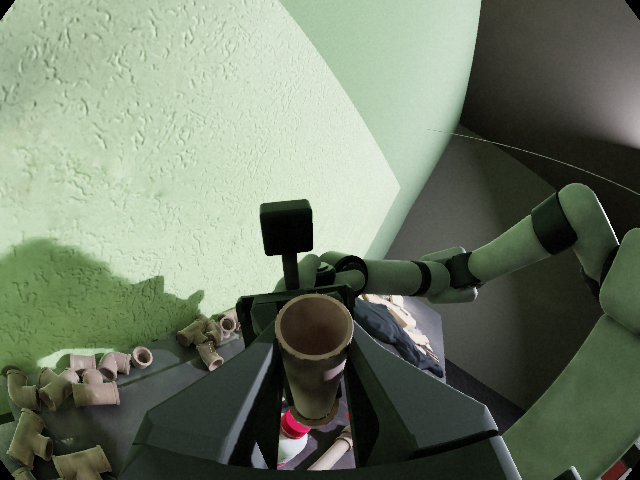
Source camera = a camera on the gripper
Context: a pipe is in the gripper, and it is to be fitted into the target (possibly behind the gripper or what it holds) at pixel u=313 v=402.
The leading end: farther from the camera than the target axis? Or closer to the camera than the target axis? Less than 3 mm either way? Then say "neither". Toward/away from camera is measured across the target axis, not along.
neither
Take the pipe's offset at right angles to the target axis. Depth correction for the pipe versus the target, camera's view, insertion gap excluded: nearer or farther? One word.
farther
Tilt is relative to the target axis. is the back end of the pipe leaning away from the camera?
no
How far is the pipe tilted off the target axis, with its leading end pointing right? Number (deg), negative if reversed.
-0.5
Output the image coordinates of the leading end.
(314, 401)
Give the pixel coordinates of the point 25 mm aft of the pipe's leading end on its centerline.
(314, 392)
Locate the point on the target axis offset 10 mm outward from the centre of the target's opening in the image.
(313, 398)
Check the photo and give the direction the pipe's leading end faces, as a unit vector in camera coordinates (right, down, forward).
[-0.02, 0.74, 0.67]
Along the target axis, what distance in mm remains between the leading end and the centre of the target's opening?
Can't tell exactly from this far: roughly 0 to 15 mm. A closer look would settle it.
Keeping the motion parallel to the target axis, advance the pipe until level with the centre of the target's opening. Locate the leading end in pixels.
(314, 405)
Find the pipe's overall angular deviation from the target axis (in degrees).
3.5
